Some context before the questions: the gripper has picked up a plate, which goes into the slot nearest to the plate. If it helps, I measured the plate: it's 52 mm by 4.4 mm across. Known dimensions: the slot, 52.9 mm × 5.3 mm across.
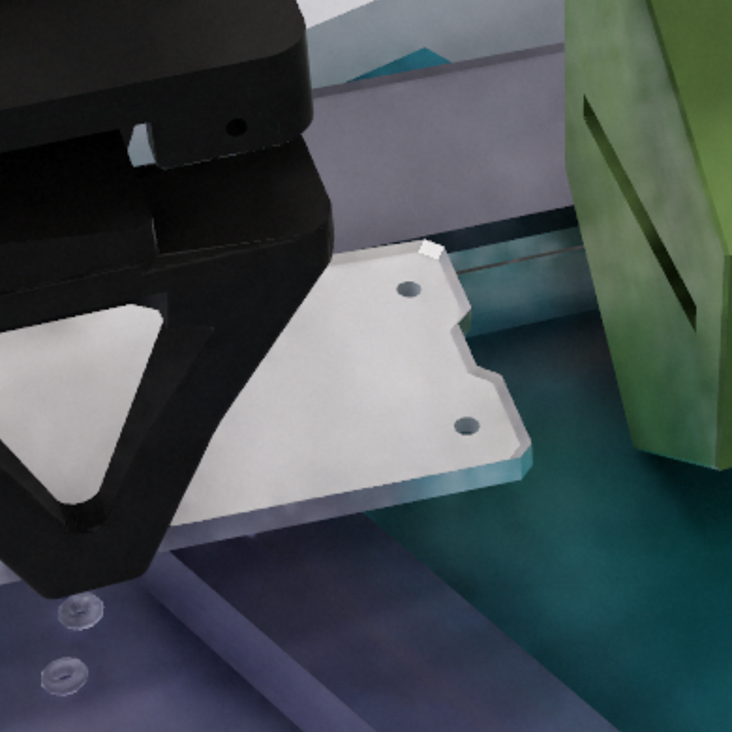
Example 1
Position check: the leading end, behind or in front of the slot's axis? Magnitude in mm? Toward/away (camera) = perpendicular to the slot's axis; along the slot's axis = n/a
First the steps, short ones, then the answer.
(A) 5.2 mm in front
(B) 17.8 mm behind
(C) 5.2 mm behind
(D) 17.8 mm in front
Leading end at [487, 351], slot at [637, 207]
Gap along the axis ≈ 23.6 mm
Pushed straight in, it lands at [632, 317]
Its miss has a component of 28.5 px away from the viewer
Scale that way ≈ 1.6 px/mm
Offset = 28.5 / 1.6 = 17.8 mm
So: B
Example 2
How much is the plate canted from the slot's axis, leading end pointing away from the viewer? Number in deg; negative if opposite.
3
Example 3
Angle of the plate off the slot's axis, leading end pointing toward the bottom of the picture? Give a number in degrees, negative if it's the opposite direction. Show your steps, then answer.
Leading end at [487, 351]
50 mm back along its center line: [159, 410]
If it were straight, that would be at [160, 426]
The difference has a component of 16.4 px toward the top of the picture
At about 6.76 px/mm, that's 16.4 / 6.76 = 2.4 mm
Its tail end leans asin(2.4 / 50) = 3° that way, so its leading end points toward the bottom of the picture
So: 3
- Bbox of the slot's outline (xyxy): [583, 91, 696, 333]
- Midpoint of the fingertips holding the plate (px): [58, 451]
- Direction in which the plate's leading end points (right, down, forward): [0.90, -0.14, 0.40]
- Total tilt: 4 deg
